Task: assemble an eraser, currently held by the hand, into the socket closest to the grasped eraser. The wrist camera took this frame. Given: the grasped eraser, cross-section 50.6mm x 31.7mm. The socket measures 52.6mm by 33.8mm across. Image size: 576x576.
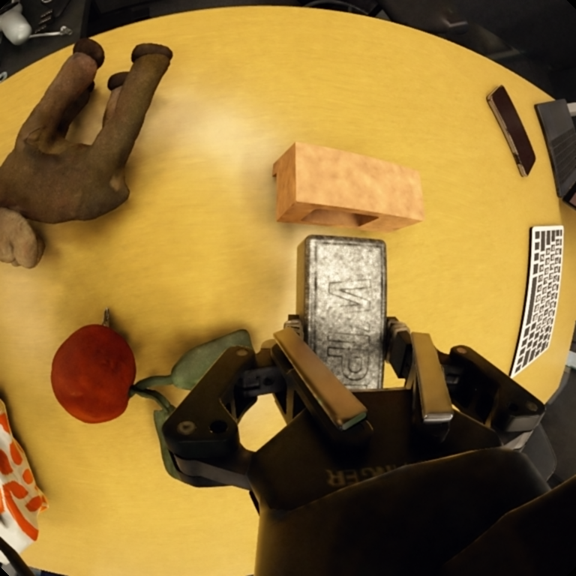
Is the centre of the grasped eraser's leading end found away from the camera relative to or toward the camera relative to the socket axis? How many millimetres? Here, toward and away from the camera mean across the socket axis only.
Hard to tell from this view: probably between 35.0 mm toward and 23.0 mm toward. I'd look again from closer, or from another side.
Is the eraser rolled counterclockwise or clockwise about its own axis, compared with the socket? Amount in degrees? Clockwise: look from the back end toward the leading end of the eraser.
Counterclockwise, 8 degrees
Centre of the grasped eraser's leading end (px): [340, 240]
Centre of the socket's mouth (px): [339, 218]
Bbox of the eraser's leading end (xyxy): [297, 232, 385, 247]
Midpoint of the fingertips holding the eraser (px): [339, 328]
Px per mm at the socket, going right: 1.3
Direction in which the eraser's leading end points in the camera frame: [0.01, -1.00, 0.04]
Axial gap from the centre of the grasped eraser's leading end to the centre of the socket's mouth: 23.5 mm
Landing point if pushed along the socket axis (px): [338, 204]
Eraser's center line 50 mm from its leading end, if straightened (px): [341, 322]
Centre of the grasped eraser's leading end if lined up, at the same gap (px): [340, 249]
